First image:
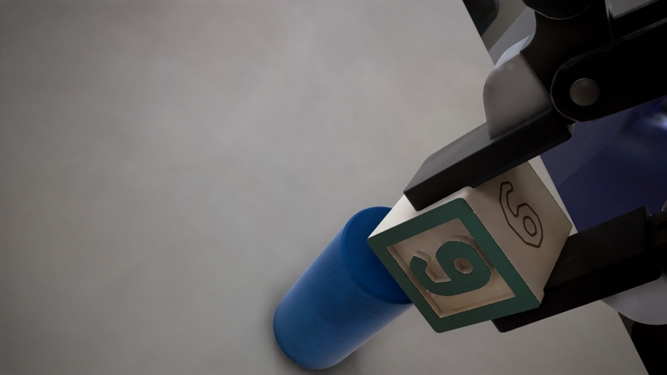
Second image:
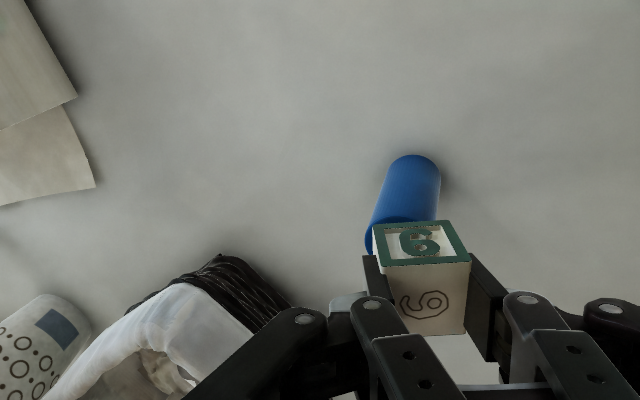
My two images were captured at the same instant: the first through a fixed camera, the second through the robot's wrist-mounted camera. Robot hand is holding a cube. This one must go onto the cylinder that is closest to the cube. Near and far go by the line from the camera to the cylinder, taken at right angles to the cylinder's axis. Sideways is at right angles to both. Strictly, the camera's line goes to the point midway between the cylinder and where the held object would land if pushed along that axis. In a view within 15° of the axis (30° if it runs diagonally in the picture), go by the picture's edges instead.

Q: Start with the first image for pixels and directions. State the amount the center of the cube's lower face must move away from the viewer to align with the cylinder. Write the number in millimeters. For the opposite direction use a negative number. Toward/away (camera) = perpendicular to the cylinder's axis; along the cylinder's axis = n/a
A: -2
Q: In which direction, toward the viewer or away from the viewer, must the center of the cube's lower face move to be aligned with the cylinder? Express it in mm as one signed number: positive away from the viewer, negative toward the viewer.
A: -2
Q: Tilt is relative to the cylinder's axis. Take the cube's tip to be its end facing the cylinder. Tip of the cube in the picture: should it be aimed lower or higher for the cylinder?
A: lower
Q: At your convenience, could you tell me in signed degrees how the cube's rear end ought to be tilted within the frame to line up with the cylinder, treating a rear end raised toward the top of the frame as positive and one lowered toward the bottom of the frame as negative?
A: +15°
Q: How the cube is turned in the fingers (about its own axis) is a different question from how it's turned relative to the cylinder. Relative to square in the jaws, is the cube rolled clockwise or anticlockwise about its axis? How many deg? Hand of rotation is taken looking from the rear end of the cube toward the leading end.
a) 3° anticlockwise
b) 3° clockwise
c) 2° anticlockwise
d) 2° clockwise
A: c
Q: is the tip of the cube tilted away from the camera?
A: no
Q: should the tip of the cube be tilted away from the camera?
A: yes
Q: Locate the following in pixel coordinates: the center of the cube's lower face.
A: (425, 251)
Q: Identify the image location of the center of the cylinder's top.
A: (393, 251)
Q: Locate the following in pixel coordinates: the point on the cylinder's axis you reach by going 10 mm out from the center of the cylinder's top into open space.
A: (410, 235)
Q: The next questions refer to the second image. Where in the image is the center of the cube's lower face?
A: (409, 255)
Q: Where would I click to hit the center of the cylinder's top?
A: (397, 245)
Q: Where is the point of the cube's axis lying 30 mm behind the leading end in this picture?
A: (425, 301)
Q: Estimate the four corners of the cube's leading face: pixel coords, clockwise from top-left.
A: (371, 224), (448, 219), (445, 284), (373, 288)
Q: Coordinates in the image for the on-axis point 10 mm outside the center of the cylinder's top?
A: (394, 260)
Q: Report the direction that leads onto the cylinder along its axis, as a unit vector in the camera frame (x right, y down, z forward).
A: [0.28, -0.51, 0.81]
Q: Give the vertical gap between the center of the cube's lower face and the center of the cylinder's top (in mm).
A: 8 mm
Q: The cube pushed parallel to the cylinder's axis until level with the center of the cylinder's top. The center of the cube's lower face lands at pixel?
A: (411, 244)
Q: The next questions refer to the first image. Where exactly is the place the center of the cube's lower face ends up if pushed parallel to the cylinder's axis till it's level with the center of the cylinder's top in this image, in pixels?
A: (411, 263)
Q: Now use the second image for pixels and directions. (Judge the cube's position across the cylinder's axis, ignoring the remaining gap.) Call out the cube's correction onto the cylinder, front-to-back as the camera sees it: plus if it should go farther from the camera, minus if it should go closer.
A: +2 mm
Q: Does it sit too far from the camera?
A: No.
